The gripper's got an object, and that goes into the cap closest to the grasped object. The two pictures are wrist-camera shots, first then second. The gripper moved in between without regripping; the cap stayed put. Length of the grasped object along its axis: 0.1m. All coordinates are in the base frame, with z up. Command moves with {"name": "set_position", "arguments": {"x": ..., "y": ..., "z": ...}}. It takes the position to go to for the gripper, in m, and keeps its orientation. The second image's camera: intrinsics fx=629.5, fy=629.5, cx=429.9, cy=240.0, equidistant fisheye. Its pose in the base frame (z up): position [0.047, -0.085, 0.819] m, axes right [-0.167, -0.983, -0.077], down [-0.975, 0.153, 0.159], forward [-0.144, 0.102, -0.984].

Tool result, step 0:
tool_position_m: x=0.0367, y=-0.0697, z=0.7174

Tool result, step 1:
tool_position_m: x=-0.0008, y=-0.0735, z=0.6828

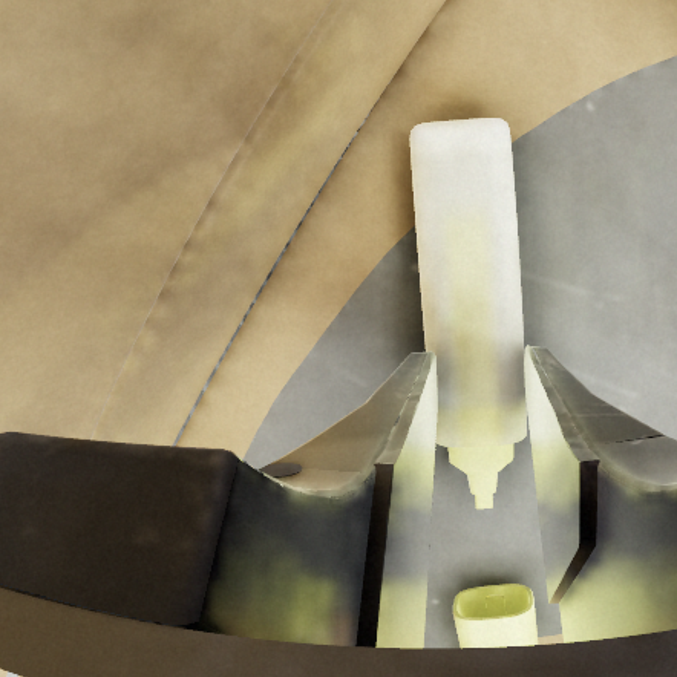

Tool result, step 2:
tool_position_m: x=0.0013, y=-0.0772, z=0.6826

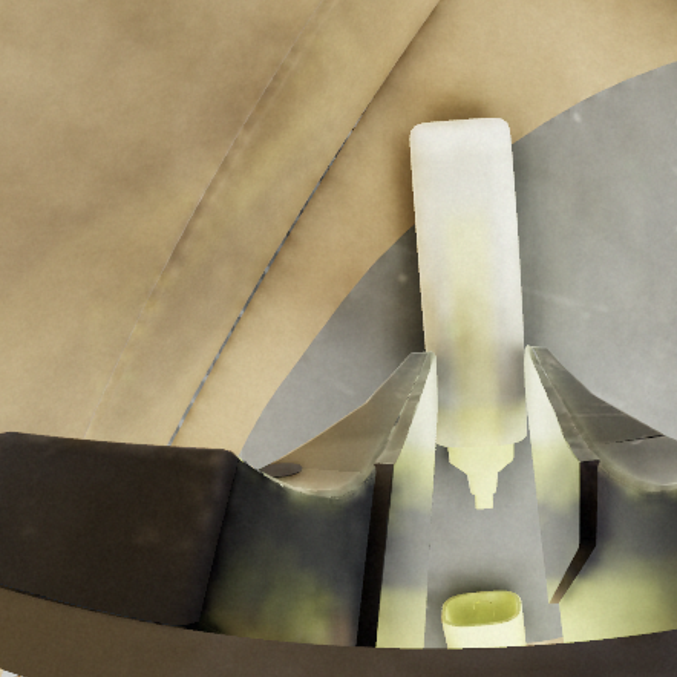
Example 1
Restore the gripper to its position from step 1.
{"name": "set_position", "arguments": {"x": -0.0008, "y": -0.0735, "z": 0.6828}}
